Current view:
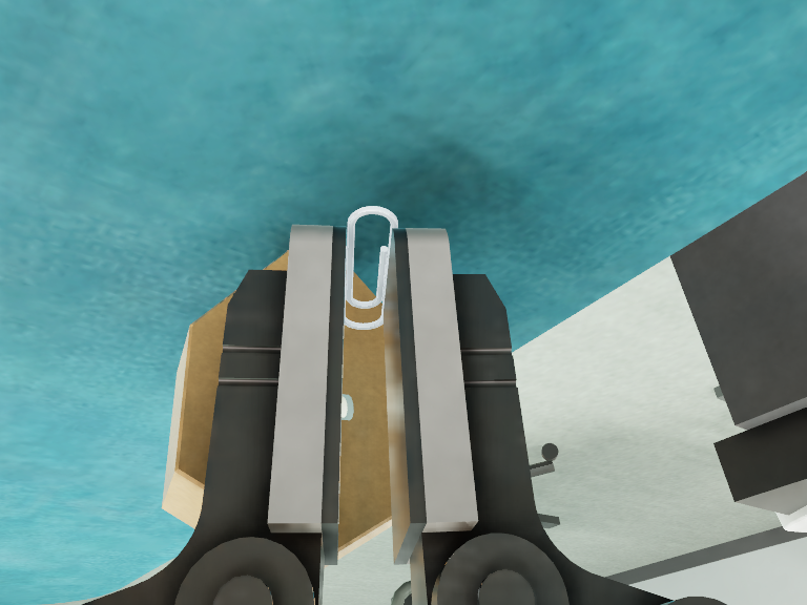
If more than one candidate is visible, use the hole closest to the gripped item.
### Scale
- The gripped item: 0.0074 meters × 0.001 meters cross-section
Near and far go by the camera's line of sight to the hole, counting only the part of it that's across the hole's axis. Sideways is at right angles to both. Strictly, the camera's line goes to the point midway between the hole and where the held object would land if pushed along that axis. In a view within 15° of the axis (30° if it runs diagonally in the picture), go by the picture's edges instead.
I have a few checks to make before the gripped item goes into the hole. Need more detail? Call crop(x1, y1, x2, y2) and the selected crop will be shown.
crop(260, 200, 520, 460)
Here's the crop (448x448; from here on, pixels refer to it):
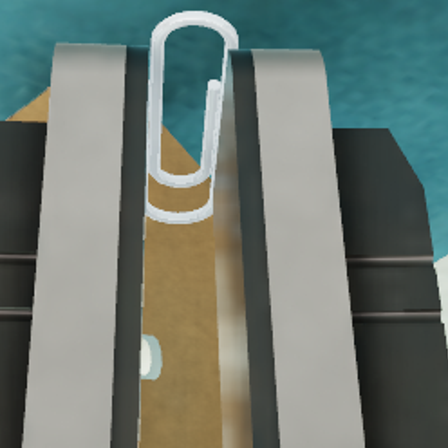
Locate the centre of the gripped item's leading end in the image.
(176, 221)
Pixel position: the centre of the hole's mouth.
(102, 352)
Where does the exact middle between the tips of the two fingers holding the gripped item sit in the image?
(185, 190)
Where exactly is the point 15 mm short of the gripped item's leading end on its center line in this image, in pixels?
(183, 122)
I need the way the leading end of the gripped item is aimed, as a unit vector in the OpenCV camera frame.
[-0.08, 0.56, 0.83]
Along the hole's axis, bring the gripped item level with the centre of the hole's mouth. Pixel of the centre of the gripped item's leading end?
(102, 335)
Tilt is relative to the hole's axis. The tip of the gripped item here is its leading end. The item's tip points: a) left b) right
b
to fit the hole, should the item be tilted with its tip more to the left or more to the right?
left
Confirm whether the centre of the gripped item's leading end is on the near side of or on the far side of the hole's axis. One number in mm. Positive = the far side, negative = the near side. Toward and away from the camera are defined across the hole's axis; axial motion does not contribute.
1.7
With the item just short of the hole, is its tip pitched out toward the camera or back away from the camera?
Back away from the camera
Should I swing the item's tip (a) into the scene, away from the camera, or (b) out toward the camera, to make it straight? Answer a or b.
b
